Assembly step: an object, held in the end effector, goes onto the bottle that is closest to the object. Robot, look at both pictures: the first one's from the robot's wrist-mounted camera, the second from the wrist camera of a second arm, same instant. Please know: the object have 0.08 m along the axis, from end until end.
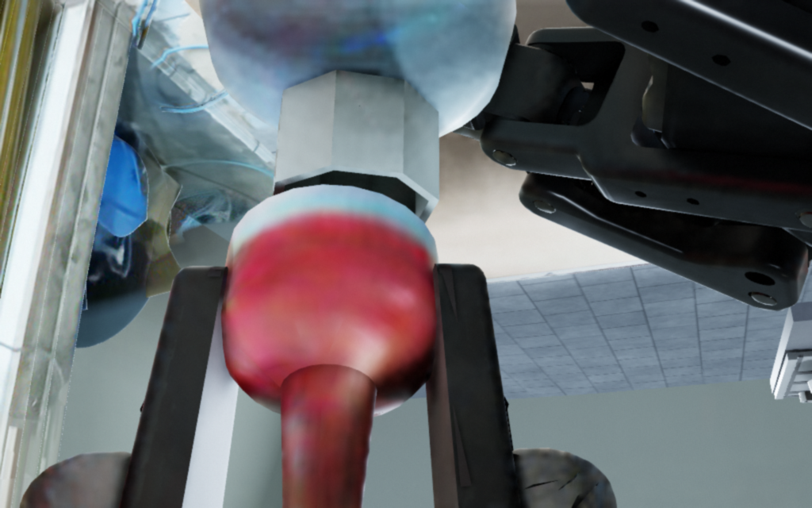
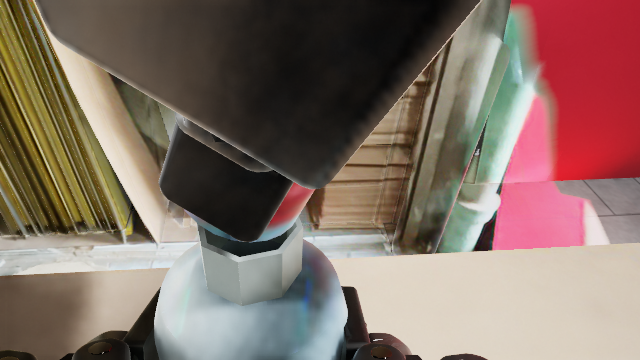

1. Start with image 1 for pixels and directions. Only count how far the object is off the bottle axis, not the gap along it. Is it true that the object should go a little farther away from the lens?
No
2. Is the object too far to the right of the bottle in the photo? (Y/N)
N
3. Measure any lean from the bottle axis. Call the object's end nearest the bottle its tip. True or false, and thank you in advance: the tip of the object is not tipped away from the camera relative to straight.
False
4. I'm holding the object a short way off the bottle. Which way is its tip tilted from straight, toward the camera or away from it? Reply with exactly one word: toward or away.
away
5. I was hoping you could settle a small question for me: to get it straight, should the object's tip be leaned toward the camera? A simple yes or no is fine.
Yes
